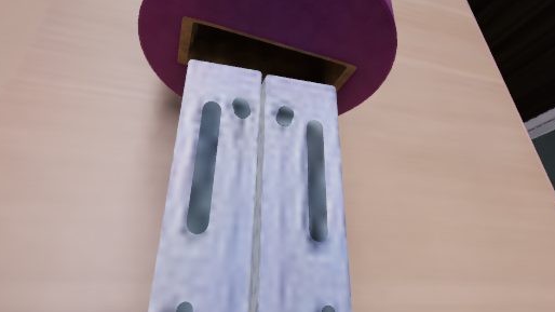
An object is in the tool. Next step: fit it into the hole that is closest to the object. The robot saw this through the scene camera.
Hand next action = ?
Swing the object's tail end 3 deg left and 5 deg toward the camera, pivoting on its leading end. Then slide it straight in.
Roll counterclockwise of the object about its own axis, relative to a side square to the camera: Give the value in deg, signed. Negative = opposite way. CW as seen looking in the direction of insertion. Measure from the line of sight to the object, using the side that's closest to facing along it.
-14
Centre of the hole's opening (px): (265, 64)
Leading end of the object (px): (260, 84)
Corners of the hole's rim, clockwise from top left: (193, 21), (348, 66), (322, 98), (186, 62)
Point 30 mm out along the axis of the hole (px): (259, 123)
